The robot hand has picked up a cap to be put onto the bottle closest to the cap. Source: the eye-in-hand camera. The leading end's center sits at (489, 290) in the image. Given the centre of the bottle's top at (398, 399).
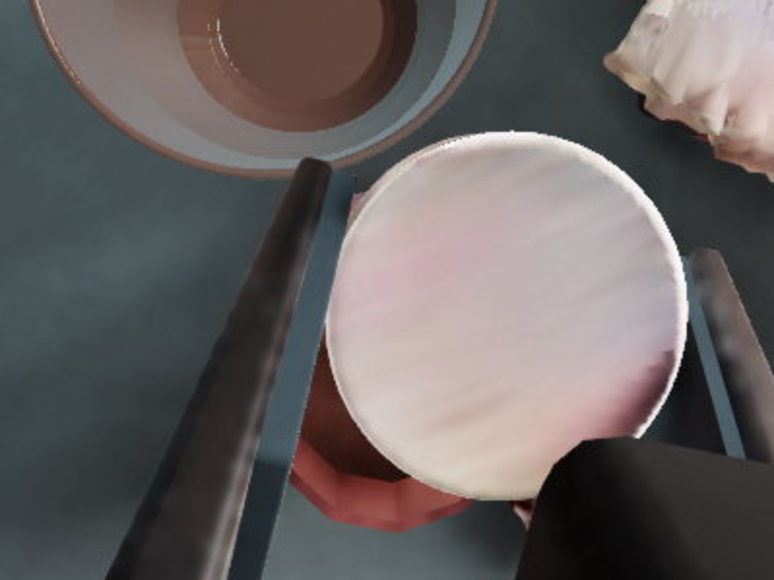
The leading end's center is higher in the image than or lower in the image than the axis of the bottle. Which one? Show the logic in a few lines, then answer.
Leading end at (489, 290), bottle at (398, 399)
Gap along the axis ≈ 6.3 mm
Pushed straight on, it lands at (483, 283)
Its miss has a component of 112.6 px up in the image
Scale that way ≈ 7.45 px/mm
Offset = 112.6 / 7.45 = 15.1 mm
Answer: higher
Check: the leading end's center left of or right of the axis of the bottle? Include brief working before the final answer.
Leading end at (489, 290), bottle at (398, 399)
Gap along the axis ≈ 6.3 mm
Pushed straight on, it lands at (483, 283)
Its miss has a component of 84.5 px right
Scale that way ≈ 7.38 px/mm
Offset = 84.5 / 7.38 = 11.4 mm
Answer: right
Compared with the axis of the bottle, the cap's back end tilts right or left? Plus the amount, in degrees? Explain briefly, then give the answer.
Leading end at (489, 290)
10 mm back along its center line: (501, 303)
If it were straight, that would be at (501, 302)
The difference has a component of 0.3 px right
At about 8.26 px/mm, that's 0.3 / 8.26 = 0.0 mm
Its back end leans asin(0.0 / 10) = 0° that way
Answer: 0°
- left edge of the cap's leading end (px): (329, 294)
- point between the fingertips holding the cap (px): (495, 277)
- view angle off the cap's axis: 12°
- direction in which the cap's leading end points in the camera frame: [-0.17, 0.03, 0.98]
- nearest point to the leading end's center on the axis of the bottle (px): (400, 411)
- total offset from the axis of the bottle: 19.0 mm
